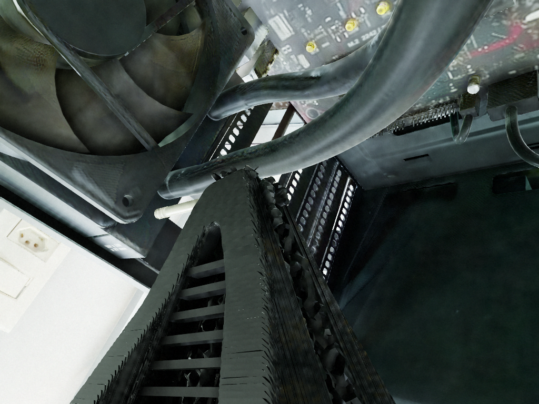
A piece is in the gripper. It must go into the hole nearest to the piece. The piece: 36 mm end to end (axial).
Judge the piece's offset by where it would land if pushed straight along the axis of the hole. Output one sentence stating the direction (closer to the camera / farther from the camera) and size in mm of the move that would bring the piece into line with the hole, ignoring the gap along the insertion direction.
Move it 1.7 mm closer to the camera.

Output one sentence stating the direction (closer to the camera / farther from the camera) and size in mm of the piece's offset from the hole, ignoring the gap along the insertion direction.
The piece is 1.7 mm farther from the camera.

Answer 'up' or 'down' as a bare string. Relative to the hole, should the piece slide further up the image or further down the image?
up

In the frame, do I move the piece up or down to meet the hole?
up
